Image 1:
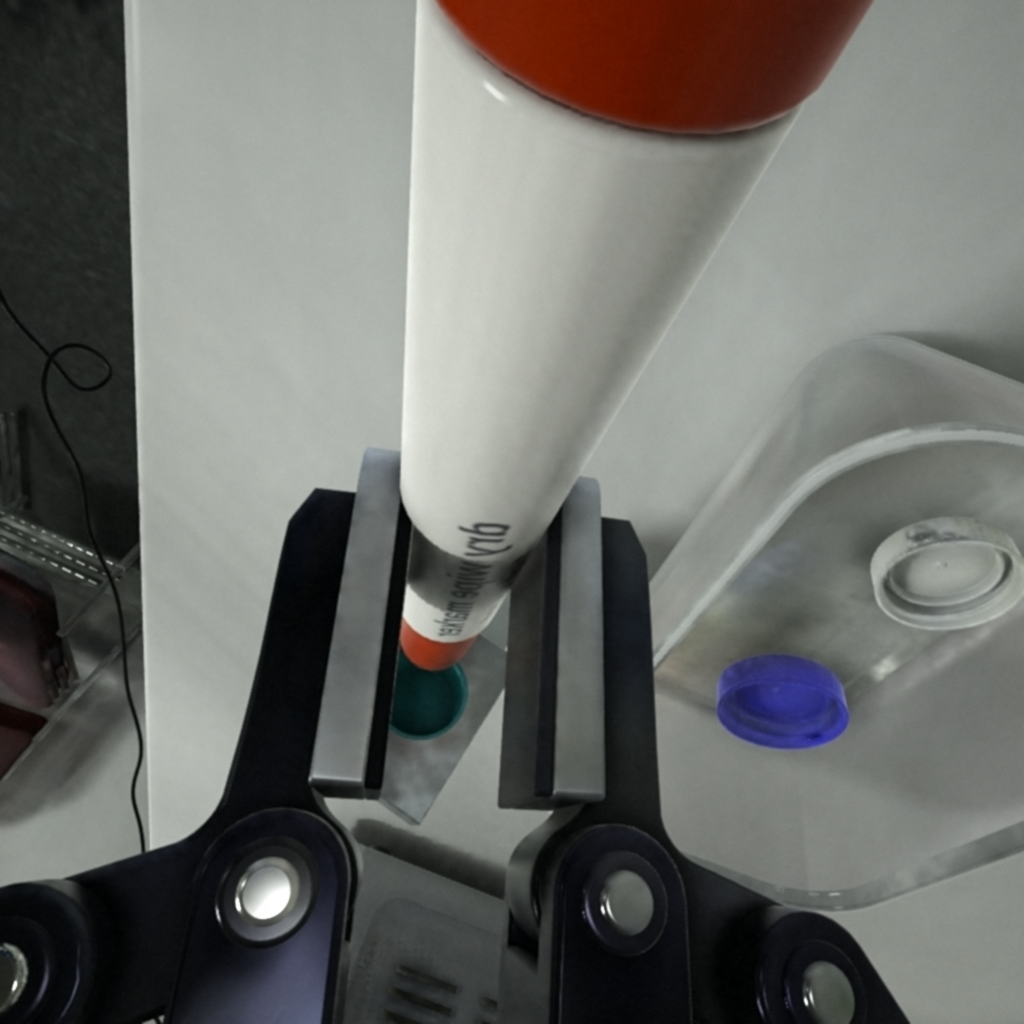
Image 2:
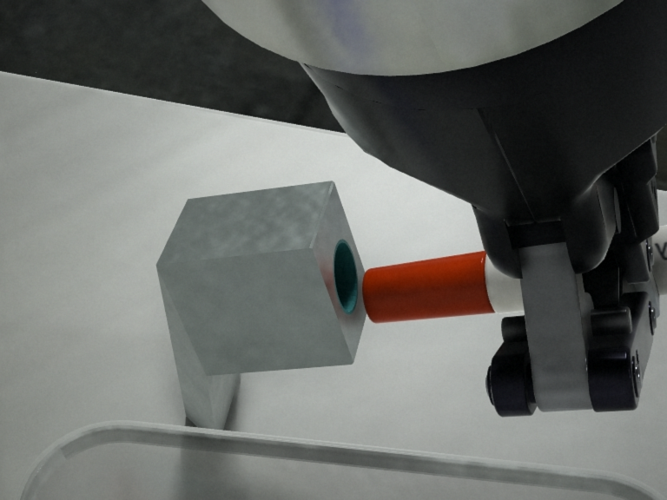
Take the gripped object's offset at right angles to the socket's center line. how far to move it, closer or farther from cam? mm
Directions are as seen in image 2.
closer, 10.1 mm
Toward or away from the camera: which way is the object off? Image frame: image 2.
Away from the camera
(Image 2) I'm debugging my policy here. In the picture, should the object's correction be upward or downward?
Upward
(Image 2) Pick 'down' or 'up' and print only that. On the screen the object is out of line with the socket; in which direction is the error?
down
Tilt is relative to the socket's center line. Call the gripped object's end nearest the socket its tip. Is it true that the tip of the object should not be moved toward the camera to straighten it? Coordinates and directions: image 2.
No
